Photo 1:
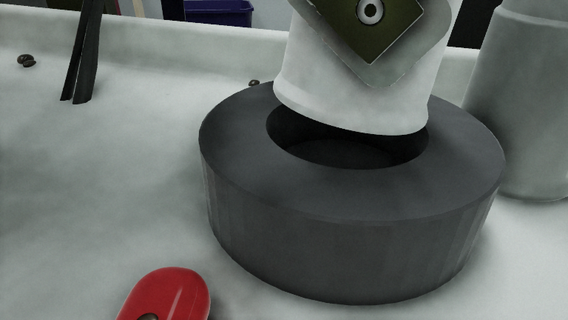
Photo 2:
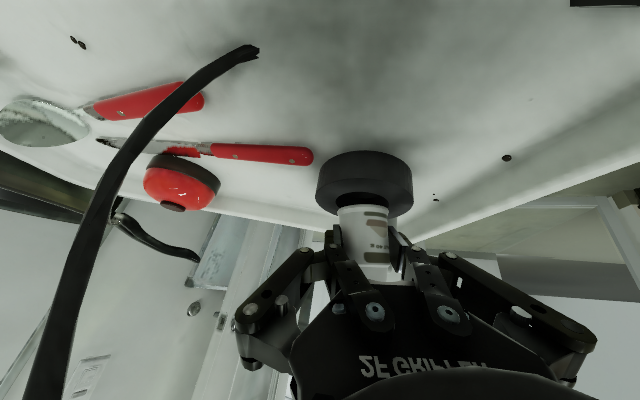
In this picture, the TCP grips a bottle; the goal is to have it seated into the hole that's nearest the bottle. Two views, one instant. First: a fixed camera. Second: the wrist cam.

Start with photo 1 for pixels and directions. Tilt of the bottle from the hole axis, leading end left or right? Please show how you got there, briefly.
Leading end at [347, 103]
10 mm back along its center line: [357, 68]
If it were straight, that would be at [351, 68]
The difference has a component of 5.0 px right
At about 3.76 px/mm, that's 5.0 / 3.76 = 1.3 mm
Its rear end leans asin(1.3 / 10) = 7° that way, so its leading end points left
So: Left
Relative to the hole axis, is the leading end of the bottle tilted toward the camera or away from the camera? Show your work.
If it were straight, the bottle would be seen about 67° from end-on
It's seen about 74° from end-on
Its rear end leans 74 - 67 = 7° away from the camera, so its leading end points toward the camera
So: Toward
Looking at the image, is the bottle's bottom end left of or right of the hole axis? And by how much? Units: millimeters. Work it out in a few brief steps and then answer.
Leading end at [347, 103], hole at [345, 124]
Gap along the axis ≈ 6.3 mm
Pushed straight in, it lands at [345, 123]
Its miss has a component of 0.3 px left
Scale that way ≈ 3.48 px/mm
Offset = 0.3 / 3.48 = 0.1 mm
So: Left, 0.1 mm
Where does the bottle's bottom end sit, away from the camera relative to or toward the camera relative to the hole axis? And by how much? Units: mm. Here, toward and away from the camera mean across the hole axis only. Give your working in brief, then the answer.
Photo 1: leading end at [347, 103], hole at [345, 124]
Photo 2: leading end at [362, 211], hole at [361, 204]
Let g be the gap along the axis, d the offset away from photo 1's camera, and s the offset to the right in photo 1
s ≈ -0.1 mm
In photo 1 it looks 6.1 mm out along the axis: 0.89 g + 0.45 d = 6.1
In photo 2 it looks 1.1 mm across the axis (right is positive): 0.99 d - 0.16 s = 1.1
Solving: g = 6.3 mm, d = 1.1 mm
So: Away, 1.1 mm
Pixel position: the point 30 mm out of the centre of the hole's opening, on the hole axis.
[358, 15]
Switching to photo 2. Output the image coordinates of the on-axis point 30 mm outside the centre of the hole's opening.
[359, 237]
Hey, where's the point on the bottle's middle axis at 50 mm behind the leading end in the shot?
[364, 272]
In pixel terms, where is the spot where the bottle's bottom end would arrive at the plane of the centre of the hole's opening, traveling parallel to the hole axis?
[362, 204]
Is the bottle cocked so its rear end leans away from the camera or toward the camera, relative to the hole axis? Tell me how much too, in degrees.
Away, 9 deg
